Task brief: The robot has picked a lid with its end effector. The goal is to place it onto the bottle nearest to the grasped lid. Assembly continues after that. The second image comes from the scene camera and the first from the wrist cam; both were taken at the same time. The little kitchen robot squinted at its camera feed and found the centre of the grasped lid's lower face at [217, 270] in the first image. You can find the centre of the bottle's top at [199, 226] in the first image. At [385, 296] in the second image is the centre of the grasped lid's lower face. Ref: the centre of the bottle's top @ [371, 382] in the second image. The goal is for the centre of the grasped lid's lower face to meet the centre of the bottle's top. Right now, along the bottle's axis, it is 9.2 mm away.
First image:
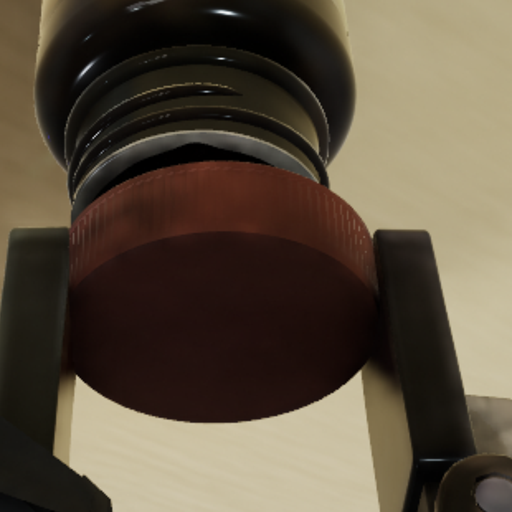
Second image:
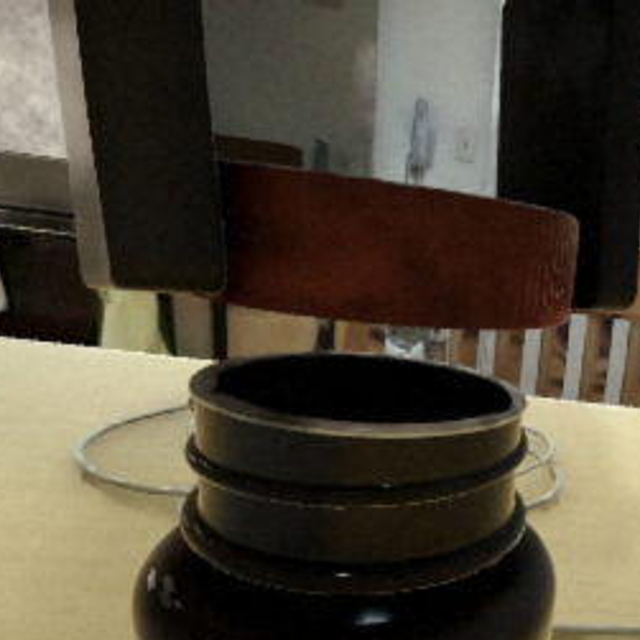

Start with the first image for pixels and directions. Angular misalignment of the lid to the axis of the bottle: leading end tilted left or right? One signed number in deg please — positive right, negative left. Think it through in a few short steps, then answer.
Leading end at [217, 270]
10 mm back along its center line: [219, 332]
If it were straight, that would be at [219, 332]
The difference has a component of 0.5 px left
At about 8.0 px/mm, that's 0.5 / 8.0 = 0.1 mm
Its rear end leans asin(0.1 / 10) = 1° that way, so its leading end points right
Answer: 1
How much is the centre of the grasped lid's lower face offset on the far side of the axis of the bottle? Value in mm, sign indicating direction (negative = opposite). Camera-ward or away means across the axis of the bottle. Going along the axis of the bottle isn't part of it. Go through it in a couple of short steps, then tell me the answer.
The first image: leading end at [217, 270], bottle at [199, 226]
The second image: leading end at [385, 296], bottle at [371, 382]
Let g be the gap along the axis, d the offset away from the first image's camera, and s the offset to the right in the first image
s ≈ 2.2 mm
In the first image it looks 5.9 mm out along the axis: 0.75 g + 0.66 d - 0.01 s = 5.9
In the second image it looks 9.5 mm out along the axis: 0.97 g - 0.21 d + 0.1 s = 9.5
Solving: g = 9.2 mm, d = -1.5 mm
Answer: -1.5
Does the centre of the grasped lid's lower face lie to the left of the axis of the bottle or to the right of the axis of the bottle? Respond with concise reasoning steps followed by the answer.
Leading end at [217, 270], bottle at [199, 226]
Gap along the axis ≈ 9.2 mm
Pushed straight on, it lands at [215, 218]
Its miss has a component of 16.0 px right
Scale that way ≈ 7.4 px/mm
Offset = 16.0 / 7.4 = 2.2 mm
Answer: right
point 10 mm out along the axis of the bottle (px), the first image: [201, 283]
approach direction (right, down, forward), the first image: [-0.04, -0.77, 0.64]
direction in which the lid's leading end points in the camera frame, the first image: [-0.03, -0.77, 0.64]
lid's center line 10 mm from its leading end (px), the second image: [388, 200]
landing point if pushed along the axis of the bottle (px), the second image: [382, 378]
